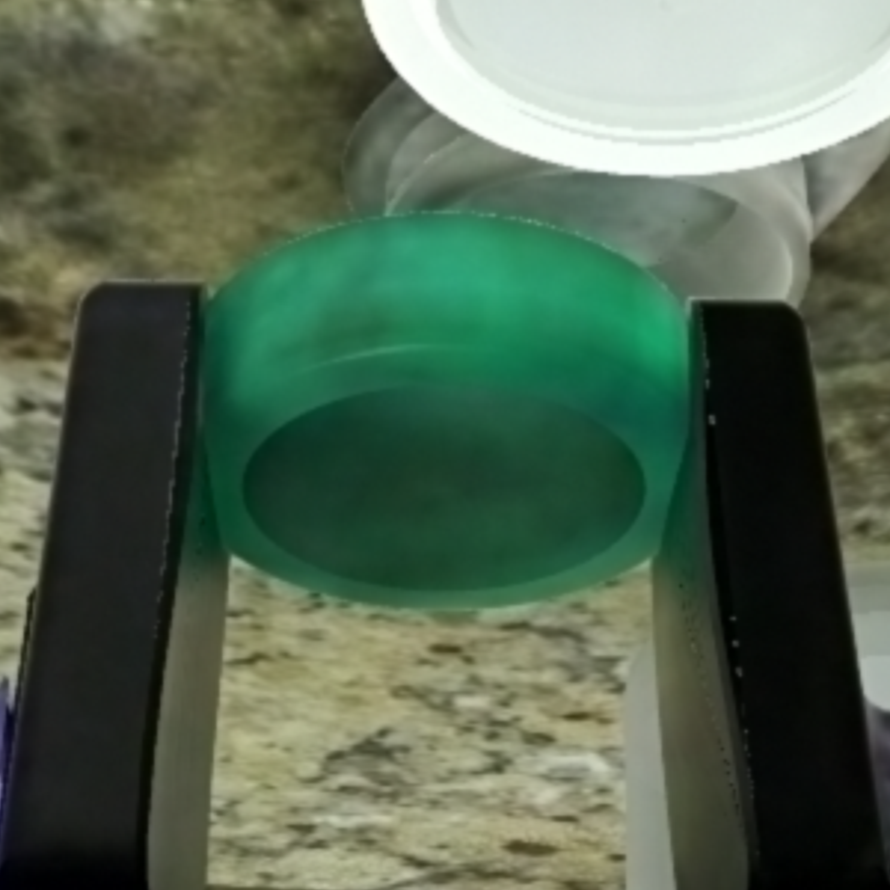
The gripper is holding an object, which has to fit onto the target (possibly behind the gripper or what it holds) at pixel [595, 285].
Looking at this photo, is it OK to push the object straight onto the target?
Not yet. Tilt the object's back end 6° further from the camera, pivoting on its leading end. Shift the object 9.2 mm to the right and 0.8 mm further from the camera. Then push it straight on.
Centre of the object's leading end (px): (444, 368)
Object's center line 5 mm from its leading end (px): (444, 437)
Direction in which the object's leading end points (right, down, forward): [-0.01, -0.84, 0.55]
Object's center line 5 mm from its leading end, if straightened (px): (442, 442)
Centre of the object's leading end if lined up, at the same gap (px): (596, 376)
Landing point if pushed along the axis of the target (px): (447, 276)
